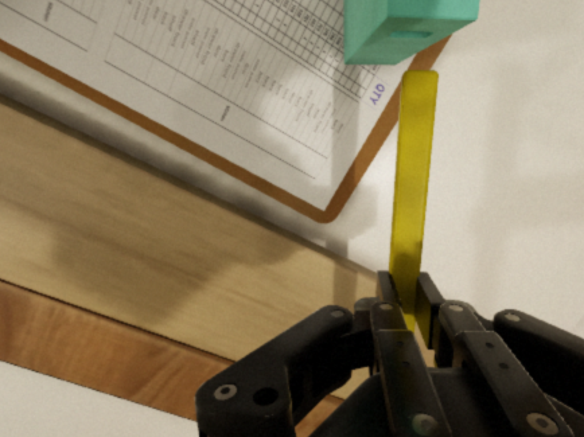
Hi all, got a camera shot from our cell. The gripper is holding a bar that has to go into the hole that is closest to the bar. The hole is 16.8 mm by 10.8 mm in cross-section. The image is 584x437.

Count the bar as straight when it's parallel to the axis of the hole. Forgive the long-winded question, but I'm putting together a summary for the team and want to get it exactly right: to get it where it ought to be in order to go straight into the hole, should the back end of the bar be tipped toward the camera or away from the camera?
Away
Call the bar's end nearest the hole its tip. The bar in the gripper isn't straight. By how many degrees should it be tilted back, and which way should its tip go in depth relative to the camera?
4°, tip toward the camera
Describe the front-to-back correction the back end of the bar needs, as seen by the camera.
Leaning away from the camera
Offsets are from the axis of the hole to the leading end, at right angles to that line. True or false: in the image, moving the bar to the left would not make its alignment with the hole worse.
True
